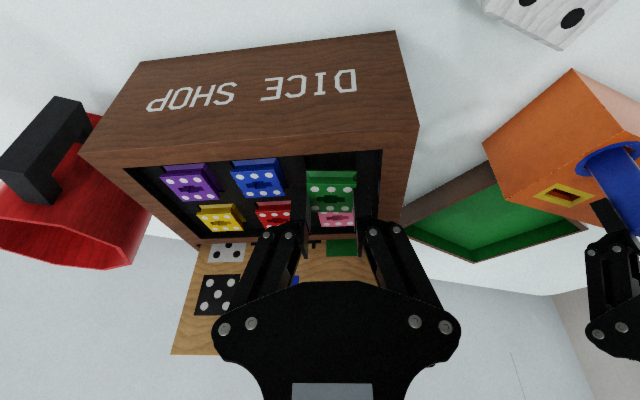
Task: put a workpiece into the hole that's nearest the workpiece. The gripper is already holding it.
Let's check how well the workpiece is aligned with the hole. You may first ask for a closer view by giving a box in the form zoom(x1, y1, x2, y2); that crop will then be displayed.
zoom(270, 120, 380, 230)
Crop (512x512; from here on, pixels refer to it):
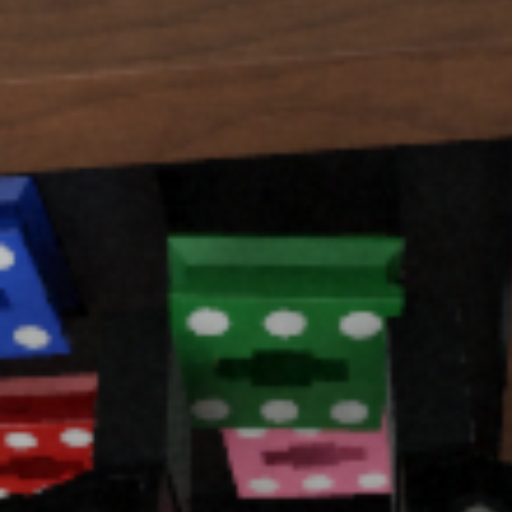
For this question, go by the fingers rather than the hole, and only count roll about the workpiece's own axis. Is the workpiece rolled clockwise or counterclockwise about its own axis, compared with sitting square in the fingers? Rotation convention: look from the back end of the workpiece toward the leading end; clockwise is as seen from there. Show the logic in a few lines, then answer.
Across its leading end, its midline runs from (179, 293) to (384, 297)
Square in the fingers, that would run from (180, 300) to (385, 290)
So it's rolled about 6° clockwise
So: Clockwise
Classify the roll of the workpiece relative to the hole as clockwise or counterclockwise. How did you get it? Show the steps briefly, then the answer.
Across its leading end, its midline runs from (179, 293) to (384, 297)
Matched to the hole, that would run from (180, 302) to (385, 288)
So it's rolled about 8° clockwise
So: Clockwise
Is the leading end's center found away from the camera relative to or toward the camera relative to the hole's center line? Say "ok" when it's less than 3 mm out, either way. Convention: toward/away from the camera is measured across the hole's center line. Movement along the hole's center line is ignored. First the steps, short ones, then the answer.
Leading end at (281, 295), hole at (286, 236)
Gap along the axis ≈ 9.1 mm
Pushed straight in, it lands at (282, 236)
Its miss has a component of 0.3 px toward the camera
Scale that way ≈ 5.21 px/mm
Offset = 0.3 / 5.21 = 0.1 mm
So: ok
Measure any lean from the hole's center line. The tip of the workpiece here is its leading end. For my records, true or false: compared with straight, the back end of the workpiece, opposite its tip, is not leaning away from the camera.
True
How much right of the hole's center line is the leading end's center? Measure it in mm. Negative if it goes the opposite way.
-0.5
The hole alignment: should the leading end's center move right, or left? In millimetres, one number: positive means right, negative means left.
+0.5
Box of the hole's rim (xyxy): [152, 148, 403, 310]
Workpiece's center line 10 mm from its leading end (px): (282, 362)
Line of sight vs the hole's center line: 50°
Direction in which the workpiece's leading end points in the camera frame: [0.02, -0.80, 0.60]
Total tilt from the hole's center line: 3°
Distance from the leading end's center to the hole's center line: 0.5 mm
